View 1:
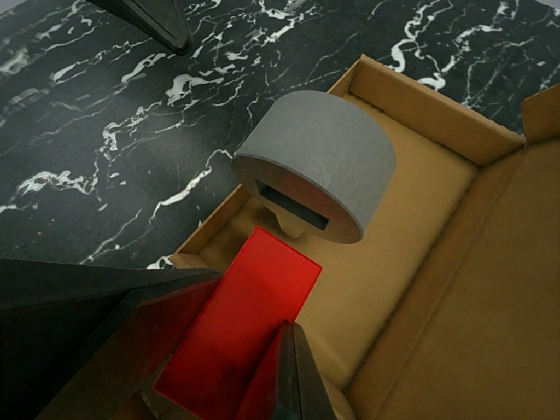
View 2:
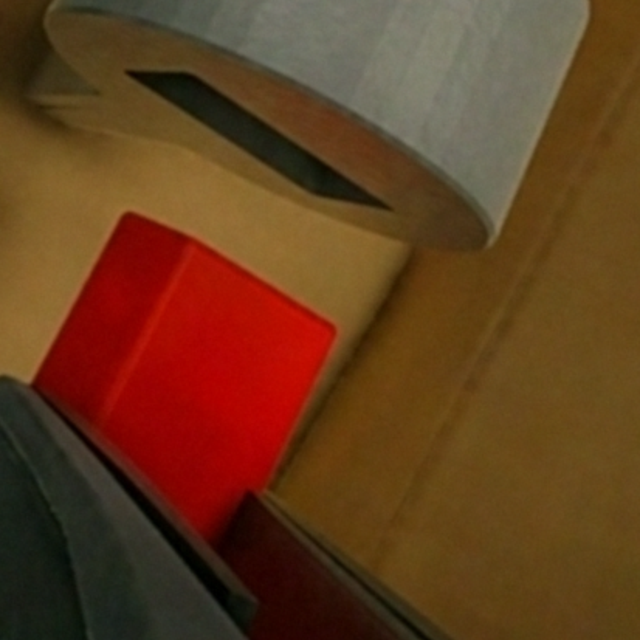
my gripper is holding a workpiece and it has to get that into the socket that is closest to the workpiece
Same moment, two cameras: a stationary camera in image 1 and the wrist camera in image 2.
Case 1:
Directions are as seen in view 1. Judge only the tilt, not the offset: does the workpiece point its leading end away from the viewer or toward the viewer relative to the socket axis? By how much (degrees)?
1° toward
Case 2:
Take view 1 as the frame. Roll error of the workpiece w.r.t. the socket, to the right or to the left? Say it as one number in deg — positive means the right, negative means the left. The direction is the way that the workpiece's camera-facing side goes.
11
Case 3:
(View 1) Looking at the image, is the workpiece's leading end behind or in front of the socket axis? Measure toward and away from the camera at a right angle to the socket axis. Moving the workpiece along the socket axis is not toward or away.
behind
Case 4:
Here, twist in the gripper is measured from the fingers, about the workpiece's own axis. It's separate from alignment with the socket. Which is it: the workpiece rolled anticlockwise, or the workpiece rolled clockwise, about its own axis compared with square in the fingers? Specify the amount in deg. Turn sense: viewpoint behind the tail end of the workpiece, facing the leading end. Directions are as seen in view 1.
11° clockwise
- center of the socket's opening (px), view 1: (290, 206)
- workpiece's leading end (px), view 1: (287, 246)
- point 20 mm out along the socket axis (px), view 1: (264, 248)
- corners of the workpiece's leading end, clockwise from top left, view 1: (257, 224), (324, 267), (313, 263), (256, 227)
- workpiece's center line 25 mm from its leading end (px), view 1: (253, 304)
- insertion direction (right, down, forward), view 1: [0.52, -0.82, 0.24]
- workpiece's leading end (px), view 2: (236, 268)
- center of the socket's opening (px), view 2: (258, 141)
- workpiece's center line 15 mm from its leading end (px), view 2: (178, 383)
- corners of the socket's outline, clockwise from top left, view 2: (119, 70), (190, 71), (400, 213), (312, 195)
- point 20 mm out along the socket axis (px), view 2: (182, 294)
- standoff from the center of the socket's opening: 14.1 mm
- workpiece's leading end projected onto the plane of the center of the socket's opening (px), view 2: (285, 166)
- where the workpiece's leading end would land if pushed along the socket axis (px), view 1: (305, 216)
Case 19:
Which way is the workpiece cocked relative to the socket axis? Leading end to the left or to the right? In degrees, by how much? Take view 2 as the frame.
1° right
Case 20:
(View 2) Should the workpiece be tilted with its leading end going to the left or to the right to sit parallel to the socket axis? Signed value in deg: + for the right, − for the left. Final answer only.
-1
